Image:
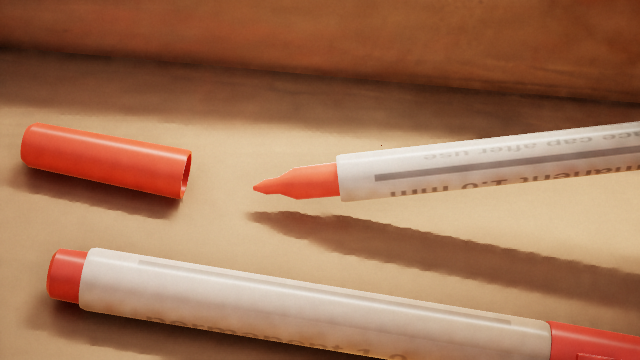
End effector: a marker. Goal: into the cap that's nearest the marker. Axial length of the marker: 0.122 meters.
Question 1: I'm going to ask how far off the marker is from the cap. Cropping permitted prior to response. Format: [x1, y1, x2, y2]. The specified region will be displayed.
[160, 40, 390, 270]
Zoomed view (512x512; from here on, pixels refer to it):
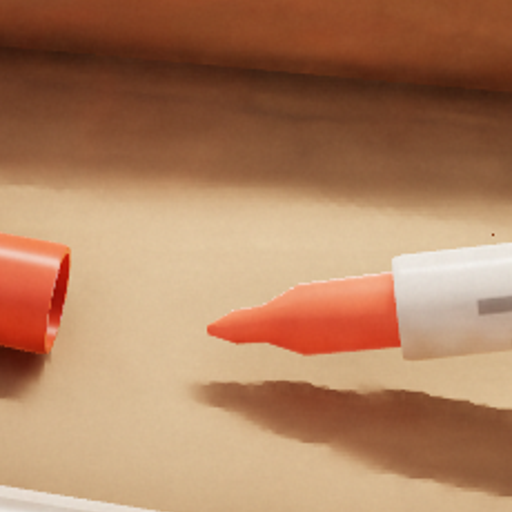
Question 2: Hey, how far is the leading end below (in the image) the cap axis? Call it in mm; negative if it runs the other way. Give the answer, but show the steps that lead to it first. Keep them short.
Leading end at (207, 330), cap at (58, 300)
Gap along the axis ≈ 16.0 mm
Pushed straight in, it lands at (58, 300)
Its miss has a component of 0.5 px toward the bottom of the picture
Scale that way ≈ 9.54 px/mm
Offset = 0.5 / 9.54 = 0.1 mm
Final answer: 0.1
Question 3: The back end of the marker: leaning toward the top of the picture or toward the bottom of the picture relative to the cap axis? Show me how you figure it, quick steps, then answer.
Leading end at (207, 330)
30 mm back along its center line: (492, 299)
If it were straight, that would be at (488, 386)
The difference has a component of 86.1 px toward the top of the picture
At about 9.57 px/mm, that's 86.1 / 9.57 = 9.0 mm
Its back end leans asin(9.0 / 30) = 17° that way, so its leading end points toward the bottom of the picture
Final answer: up
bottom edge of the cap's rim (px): (48, 347)
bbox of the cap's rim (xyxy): [46, 253, 69, 346]
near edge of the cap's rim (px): (51, 298)
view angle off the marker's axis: 84°
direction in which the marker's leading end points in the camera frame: [-0.99, 0.11, 0.05]
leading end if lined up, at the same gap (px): (207, 329)
